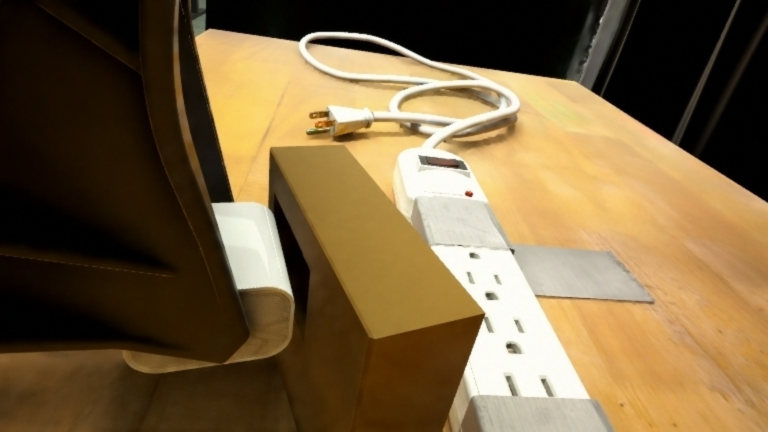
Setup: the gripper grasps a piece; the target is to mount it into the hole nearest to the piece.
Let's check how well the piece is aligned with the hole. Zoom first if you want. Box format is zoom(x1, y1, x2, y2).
zoom(160, 120, 460, 420)
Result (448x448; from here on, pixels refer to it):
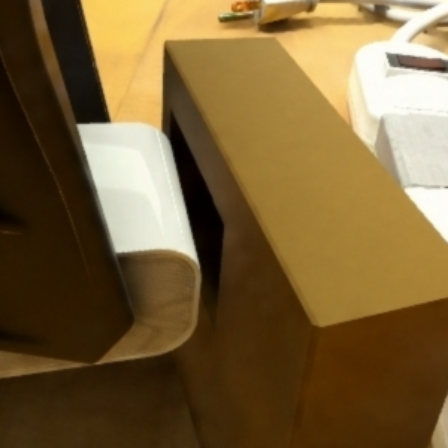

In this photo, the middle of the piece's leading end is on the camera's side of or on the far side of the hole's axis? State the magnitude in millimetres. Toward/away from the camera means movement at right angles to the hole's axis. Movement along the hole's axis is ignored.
0.4 mm to the camera's side

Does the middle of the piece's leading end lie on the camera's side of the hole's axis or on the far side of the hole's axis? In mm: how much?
0.4 mm to the camera's side

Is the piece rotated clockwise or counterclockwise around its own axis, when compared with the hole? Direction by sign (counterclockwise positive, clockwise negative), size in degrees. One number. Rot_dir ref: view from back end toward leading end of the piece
-0.9

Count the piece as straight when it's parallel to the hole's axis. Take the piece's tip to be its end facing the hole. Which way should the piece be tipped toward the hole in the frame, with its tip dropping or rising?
rising

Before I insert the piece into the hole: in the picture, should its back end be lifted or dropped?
Dropped

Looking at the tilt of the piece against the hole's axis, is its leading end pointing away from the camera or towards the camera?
towards

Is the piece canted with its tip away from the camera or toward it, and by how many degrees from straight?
Tip toward the camera, 3.8°

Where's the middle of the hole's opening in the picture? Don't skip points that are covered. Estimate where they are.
(191, 213)

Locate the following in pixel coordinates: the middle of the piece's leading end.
(183, 228)

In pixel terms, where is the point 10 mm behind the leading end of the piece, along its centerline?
(133, 232)

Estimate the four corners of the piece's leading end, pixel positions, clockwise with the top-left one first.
(172, 134), (203, 260), (196, 337), (168, 204)

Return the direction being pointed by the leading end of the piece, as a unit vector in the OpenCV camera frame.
[0.93, -0.03, 0.36]

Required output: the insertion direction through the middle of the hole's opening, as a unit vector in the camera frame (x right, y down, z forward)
[0.90, -0.10, 0.43]

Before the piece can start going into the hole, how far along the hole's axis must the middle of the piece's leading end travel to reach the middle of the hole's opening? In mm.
2.1 mm

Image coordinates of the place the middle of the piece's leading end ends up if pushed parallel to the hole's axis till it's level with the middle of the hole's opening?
(193, 226)

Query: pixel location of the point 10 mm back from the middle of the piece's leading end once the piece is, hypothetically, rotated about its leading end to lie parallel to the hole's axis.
(134, 235)
